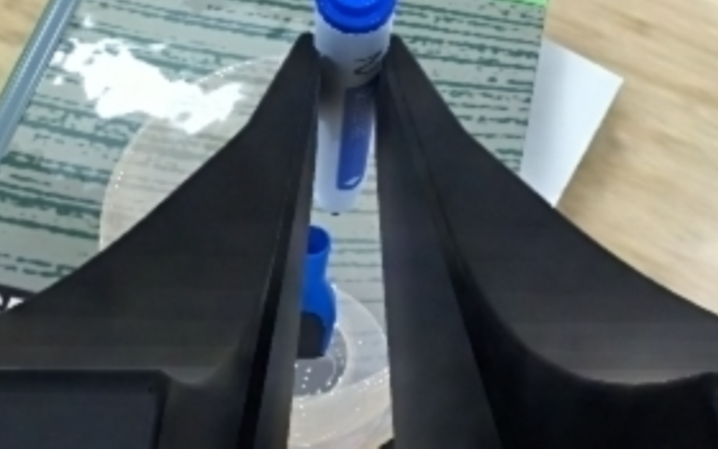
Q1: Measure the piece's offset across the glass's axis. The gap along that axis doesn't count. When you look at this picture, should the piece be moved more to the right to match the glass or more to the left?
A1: left

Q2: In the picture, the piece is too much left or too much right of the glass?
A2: Too much right

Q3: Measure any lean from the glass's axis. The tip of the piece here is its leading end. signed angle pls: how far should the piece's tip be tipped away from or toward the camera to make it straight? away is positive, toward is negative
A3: -6°

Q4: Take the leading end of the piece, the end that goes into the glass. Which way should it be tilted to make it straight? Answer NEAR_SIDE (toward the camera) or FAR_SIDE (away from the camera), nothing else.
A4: NEAR_SIDE

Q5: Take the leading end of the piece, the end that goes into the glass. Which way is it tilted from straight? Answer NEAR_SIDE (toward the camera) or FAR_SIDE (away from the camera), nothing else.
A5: FAR_SIDE

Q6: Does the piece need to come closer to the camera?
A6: No.

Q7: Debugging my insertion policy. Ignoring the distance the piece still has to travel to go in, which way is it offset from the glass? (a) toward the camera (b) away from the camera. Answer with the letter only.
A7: a

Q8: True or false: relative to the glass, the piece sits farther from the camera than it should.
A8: False
